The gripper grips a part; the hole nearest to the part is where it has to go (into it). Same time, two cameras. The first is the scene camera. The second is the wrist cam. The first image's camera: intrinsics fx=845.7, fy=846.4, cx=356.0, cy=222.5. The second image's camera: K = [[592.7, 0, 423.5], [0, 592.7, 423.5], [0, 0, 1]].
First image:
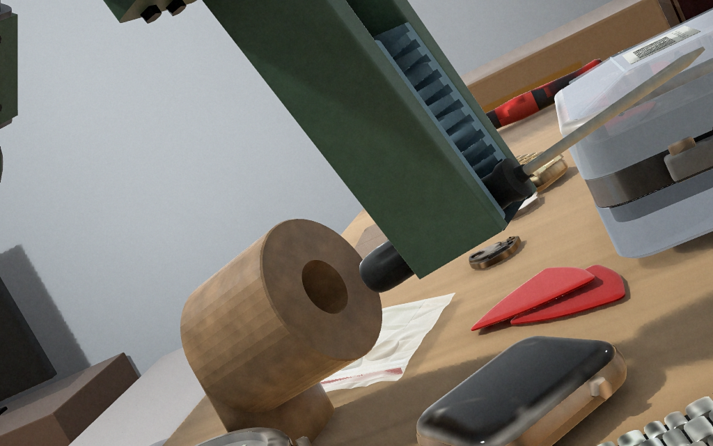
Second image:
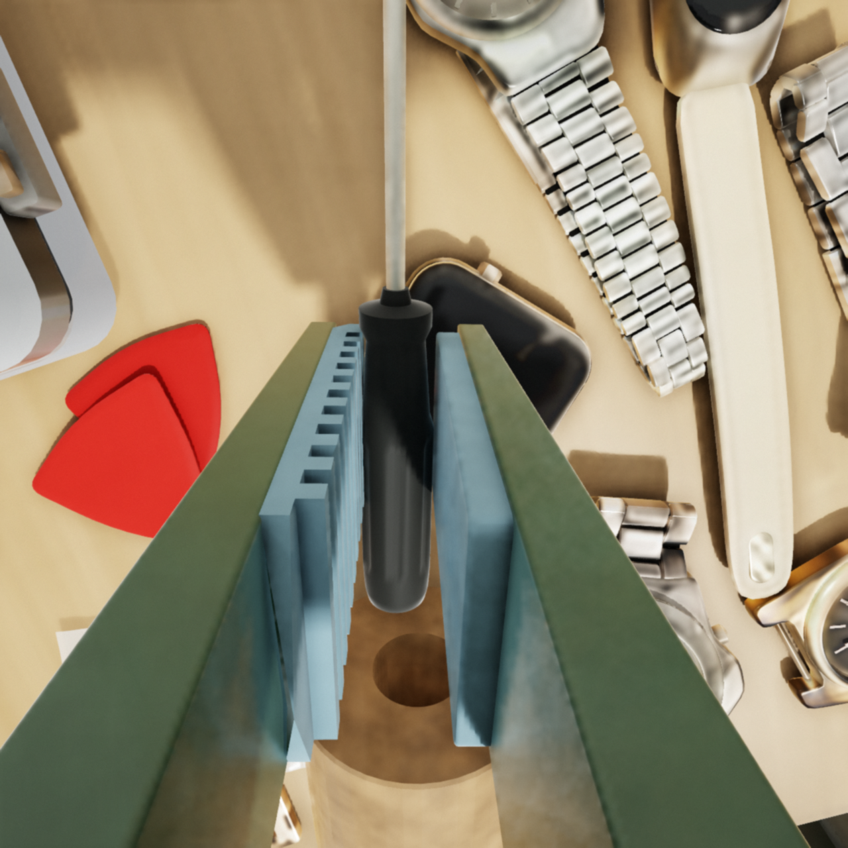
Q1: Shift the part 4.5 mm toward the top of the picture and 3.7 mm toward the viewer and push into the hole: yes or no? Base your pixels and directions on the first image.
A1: Yes. It's already straight, so go ahead.
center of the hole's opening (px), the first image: [325, 286]
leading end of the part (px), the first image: [371, 277]
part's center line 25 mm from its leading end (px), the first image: [442, 228]
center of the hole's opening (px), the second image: [417, 667]
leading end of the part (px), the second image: [396, 596]
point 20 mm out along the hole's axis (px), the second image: [416, 569]
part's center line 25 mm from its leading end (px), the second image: [396, 463]
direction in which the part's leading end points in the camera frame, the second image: [-0.02, 0.89, 0.46]
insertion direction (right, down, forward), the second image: [0.00, 0.90, 0.44]
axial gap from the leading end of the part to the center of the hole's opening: 10.6 mm
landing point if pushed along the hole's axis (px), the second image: [398, 644]
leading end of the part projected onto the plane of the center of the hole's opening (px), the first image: [343, 296]
